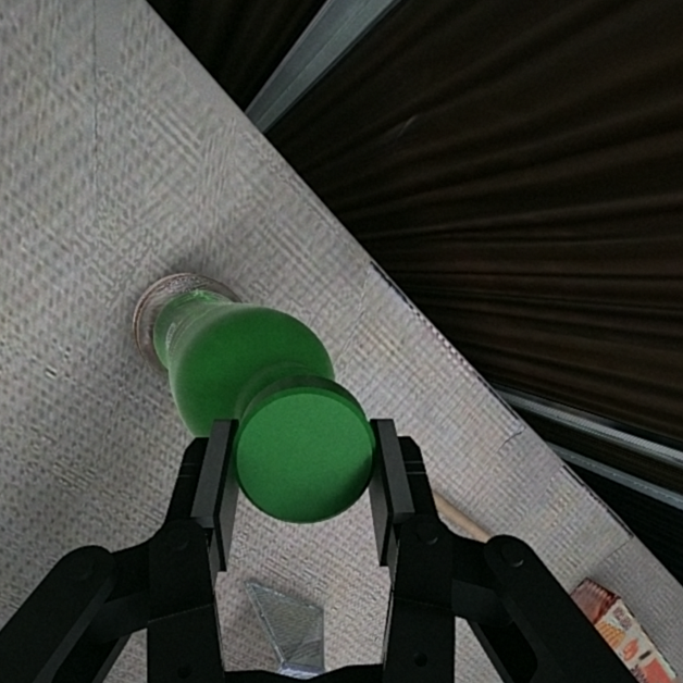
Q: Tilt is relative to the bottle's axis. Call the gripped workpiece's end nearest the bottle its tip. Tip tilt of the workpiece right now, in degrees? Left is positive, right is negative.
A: -18°
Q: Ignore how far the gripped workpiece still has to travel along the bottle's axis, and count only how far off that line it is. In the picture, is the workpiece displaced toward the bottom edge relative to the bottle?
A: Yes
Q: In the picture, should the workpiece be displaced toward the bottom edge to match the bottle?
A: No
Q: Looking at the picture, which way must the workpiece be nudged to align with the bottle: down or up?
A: Up
